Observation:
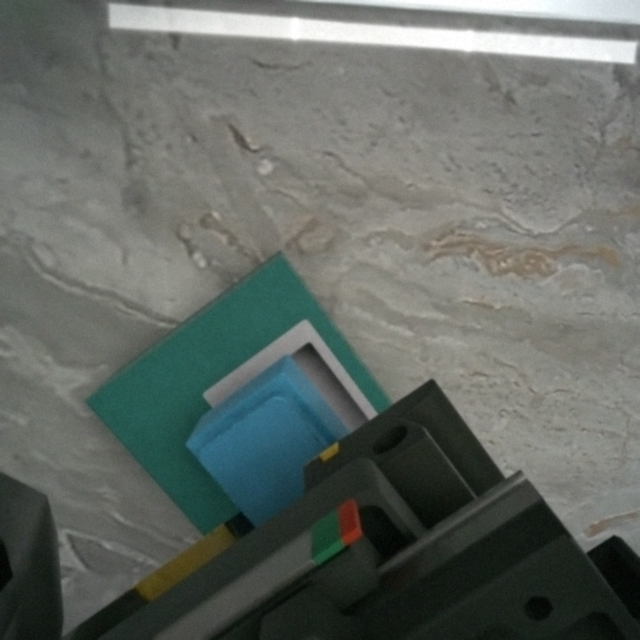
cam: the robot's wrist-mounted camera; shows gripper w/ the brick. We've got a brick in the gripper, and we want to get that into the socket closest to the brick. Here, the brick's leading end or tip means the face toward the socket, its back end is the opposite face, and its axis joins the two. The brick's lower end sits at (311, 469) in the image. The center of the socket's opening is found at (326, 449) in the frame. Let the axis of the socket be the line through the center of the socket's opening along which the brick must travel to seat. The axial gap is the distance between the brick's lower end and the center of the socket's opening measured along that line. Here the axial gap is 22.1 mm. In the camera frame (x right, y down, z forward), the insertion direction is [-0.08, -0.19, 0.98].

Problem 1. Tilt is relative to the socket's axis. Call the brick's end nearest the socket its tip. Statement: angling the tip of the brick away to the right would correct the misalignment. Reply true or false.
false

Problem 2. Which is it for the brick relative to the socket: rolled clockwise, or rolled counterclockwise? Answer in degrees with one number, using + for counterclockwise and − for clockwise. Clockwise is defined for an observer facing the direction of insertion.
1

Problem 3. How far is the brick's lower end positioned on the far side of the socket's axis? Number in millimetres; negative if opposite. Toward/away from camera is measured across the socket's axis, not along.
-4.9

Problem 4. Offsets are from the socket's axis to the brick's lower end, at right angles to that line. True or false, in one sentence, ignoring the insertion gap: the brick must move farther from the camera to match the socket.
True, it must move farther from the camera.

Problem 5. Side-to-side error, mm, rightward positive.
-5.7 mm

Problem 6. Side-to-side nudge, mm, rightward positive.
5.7 mm

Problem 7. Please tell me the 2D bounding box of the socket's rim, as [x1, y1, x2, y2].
[222, 340, 423, 548]

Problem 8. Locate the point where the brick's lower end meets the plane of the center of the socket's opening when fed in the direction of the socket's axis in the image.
(307, 438)
